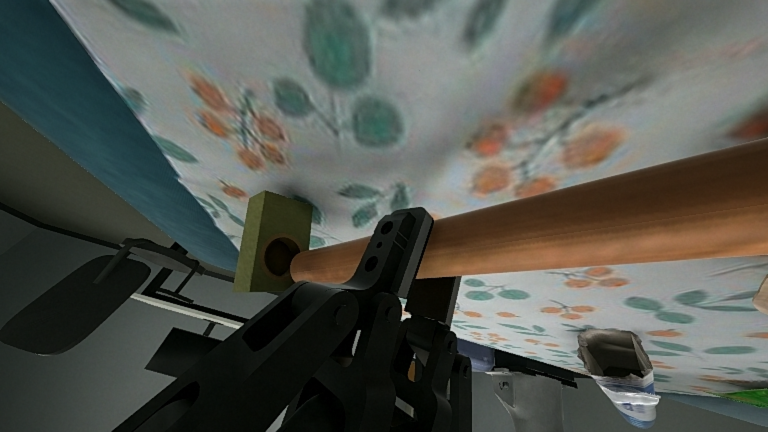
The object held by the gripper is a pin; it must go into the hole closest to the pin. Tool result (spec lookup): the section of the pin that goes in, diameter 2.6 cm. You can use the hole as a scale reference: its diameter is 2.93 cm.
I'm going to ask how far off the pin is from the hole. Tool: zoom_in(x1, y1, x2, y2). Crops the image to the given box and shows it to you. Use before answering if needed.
zoom_in(230, 180, 390, 340)
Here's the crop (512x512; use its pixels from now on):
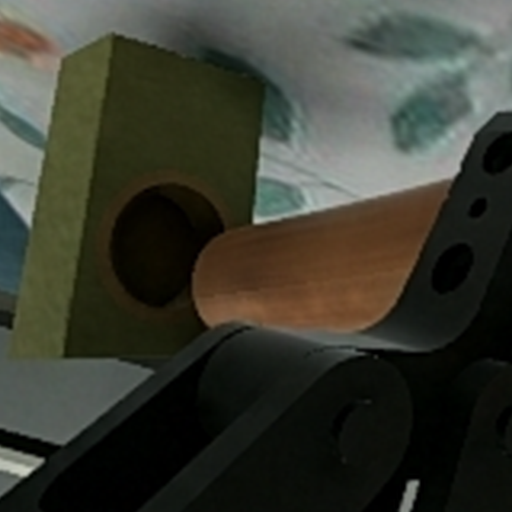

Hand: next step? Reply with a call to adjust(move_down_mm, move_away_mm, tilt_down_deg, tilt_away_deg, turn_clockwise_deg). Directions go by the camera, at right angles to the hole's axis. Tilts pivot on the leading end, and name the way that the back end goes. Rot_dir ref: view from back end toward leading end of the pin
adjust(-11.0, -10.8, 2, 4, 0)

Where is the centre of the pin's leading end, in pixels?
(239, 283)

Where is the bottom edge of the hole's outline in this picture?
(176, 309)

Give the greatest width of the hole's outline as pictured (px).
126

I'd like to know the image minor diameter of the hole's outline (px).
117

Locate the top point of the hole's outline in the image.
(168, 183)

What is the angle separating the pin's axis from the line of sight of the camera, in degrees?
30

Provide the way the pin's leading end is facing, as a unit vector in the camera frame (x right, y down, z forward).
[-0.75, 0.23, 0.62]

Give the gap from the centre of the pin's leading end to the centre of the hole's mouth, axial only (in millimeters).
9.4

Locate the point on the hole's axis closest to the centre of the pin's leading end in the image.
(194, 241)

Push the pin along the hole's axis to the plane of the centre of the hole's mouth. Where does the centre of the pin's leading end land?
(217, 285)

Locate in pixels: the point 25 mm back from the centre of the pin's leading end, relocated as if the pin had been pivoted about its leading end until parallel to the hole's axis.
(307, 276)
